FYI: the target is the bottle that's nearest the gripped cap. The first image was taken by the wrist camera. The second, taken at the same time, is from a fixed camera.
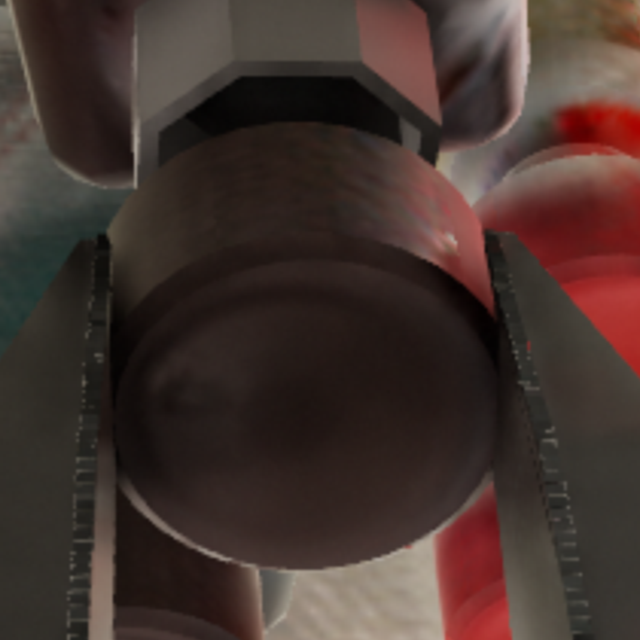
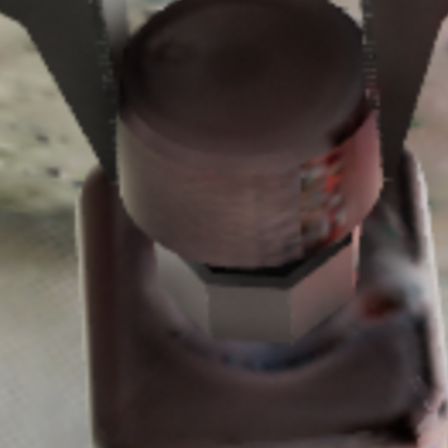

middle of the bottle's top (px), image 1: x=287, y=171
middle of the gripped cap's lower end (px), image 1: x=294, y=288
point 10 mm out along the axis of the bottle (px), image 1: x=297, y=277
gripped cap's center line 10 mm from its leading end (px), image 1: x=300, y=374
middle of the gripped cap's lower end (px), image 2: x=251, y=174
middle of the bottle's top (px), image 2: x=256, y=200
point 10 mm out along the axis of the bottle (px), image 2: x=253, y=150
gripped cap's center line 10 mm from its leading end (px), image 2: x=246, y=104
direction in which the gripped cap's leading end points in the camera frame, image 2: [0.05, 0.73, 0.68]
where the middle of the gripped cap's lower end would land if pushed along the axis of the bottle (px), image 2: x=255, y=218
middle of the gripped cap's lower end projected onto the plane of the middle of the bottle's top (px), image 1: x=285, y=192

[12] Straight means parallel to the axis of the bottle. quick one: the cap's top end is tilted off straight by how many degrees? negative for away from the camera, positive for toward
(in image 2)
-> -13.8°

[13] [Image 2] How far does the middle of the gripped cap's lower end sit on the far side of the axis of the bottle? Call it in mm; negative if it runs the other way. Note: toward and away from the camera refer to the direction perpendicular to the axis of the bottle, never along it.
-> -2

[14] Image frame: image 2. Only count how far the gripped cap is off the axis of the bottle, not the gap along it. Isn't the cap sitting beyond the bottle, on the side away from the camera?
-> No
